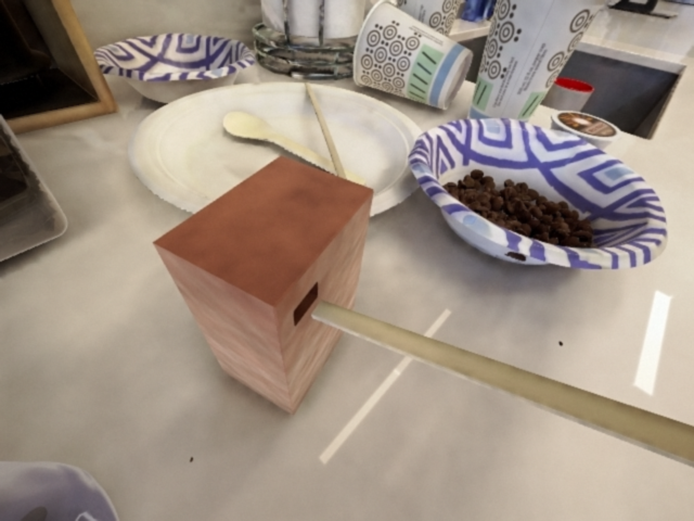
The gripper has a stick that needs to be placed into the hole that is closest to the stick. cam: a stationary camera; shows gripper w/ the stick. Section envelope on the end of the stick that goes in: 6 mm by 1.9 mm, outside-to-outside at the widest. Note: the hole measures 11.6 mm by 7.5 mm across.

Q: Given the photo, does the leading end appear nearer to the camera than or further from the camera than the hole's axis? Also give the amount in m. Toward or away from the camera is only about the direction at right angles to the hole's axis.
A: Further, 0.0006 m

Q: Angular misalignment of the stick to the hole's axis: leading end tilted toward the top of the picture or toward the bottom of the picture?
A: Down

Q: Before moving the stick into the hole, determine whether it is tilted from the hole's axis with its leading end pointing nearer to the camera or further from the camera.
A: Further
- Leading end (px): (317, 309)
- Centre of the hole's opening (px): (306, 303)
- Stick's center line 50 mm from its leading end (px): (537, 378)
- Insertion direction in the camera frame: [-0.88, -0.39, 0.26]
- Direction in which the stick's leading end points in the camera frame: [-0.83, -0.16, 0.53]
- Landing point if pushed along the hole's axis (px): (307, 303)
